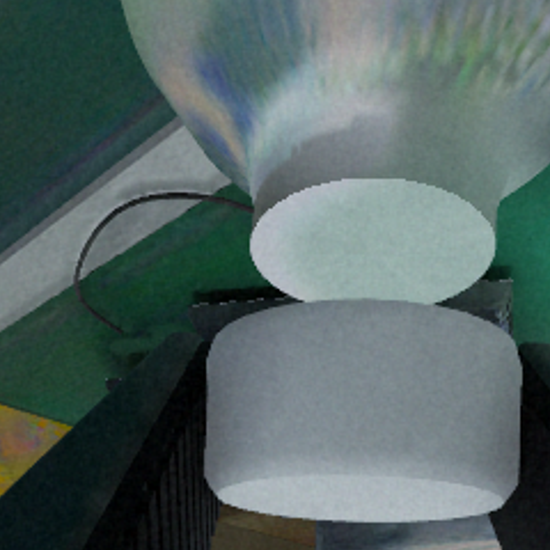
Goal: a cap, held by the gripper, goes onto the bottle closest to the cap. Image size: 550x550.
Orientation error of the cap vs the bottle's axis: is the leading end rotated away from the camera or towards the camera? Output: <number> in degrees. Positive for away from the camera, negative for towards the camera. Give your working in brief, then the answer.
If it were straight, the cap would be seen about 65° from end-on
It's seen about 71° from end-on
Its tail end leans 71 - 65 = 6° away from the camera, so its leading end points towards the camera
Answer: -6
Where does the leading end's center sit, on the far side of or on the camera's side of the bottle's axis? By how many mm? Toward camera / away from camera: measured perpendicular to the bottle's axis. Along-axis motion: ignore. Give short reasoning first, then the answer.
Leading end at x=362, y=358, bottle at x=371, y=254
Gap along the axis ≈ 14.9 mm
Pushed straight on, it lands at x=365, y=245
Its miss has a component of 9.0 px towards the camera
Scale that way ≈ 4.51 px/mm
Offset = 9.0 / 4.51 = 2.0 mm
Answer: 2.0 mm to the camera's side
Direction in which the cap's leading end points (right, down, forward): [0.03, -0.98, 0.17]
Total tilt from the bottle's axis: 6°
